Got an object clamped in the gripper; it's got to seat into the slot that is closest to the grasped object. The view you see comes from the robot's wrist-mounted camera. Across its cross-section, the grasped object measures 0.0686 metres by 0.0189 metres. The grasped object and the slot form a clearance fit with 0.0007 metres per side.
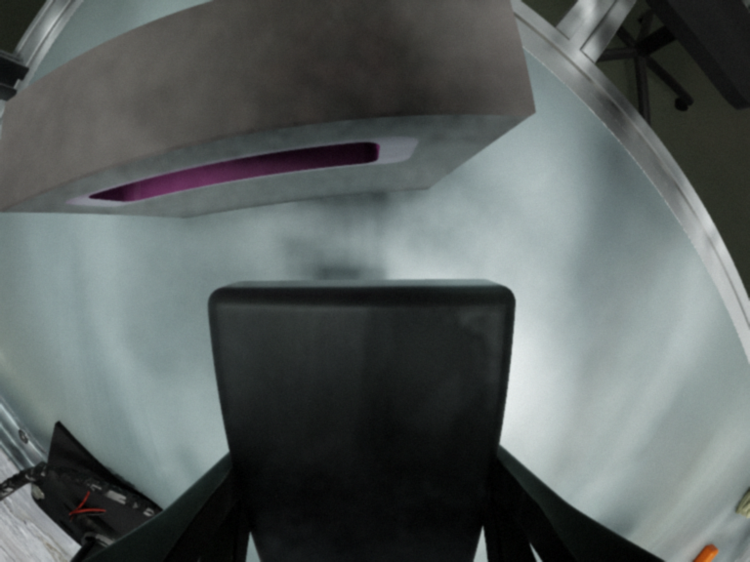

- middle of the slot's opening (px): (222, 173)
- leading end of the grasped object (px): (360, 282)
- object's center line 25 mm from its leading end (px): (362, 385)
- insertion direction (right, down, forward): [-0.09, -0.99, -0.13]
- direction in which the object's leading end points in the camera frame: [-0.01, -0.99, -0.13]
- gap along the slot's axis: 27.8 mm
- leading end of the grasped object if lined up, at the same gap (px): (234, 296)
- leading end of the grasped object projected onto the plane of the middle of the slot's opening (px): (349, 159)
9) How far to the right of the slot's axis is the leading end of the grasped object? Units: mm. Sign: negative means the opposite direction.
28.7
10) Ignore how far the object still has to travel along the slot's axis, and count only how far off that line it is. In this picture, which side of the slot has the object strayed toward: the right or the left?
It has strayed toward the right.
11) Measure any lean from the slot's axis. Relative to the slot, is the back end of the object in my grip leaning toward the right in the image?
No
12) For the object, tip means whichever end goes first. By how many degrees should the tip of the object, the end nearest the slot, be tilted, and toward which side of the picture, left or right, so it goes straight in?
4.7° to the left
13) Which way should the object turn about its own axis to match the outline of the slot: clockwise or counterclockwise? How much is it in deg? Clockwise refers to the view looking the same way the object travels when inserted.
0.4 degrees counterclockwise
